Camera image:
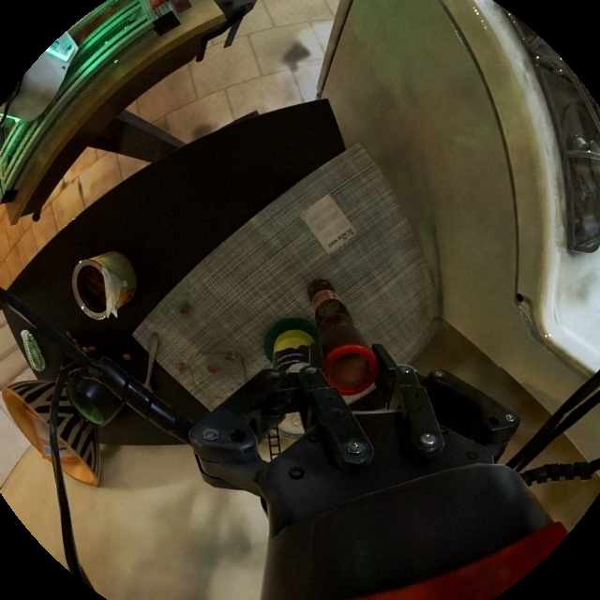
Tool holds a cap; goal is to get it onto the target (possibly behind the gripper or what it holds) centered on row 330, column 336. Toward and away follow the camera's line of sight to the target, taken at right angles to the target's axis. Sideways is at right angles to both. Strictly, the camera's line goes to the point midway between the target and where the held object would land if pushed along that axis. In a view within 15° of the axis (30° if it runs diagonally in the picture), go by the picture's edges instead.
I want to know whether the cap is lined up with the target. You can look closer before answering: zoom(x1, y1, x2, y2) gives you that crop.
zoom(260, 280, 390, 410)
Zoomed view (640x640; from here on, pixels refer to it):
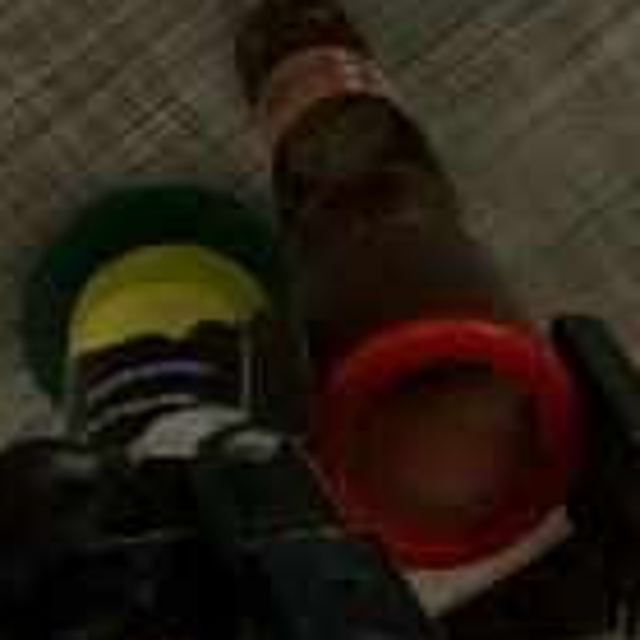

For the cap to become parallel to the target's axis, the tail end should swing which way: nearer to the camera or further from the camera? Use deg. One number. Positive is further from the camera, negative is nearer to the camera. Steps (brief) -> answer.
If it were straight, the cap would be seen about 34° from end-on
It's seen about 26° from end-on
Its tail end leans 34 - 26 = 8° nearer to the camera, so its leading end points further from the camera
Answer: 8

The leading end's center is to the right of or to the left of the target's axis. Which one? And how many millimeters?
left, 1.4 mm
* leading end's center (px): [403, 337]
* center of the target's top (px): [379, 246]
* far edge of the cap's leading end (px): [438, 438]
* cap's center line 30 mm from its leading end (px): [429, 434]
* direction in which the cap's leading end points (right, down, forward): [0.04, -0.24, 0.97]
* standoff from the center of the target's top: 32.0 mm
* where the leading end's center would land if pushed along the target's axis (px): [369, 242]
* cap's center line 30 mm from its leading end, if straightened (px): [444, 455]
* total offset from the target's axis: 2.1 mm
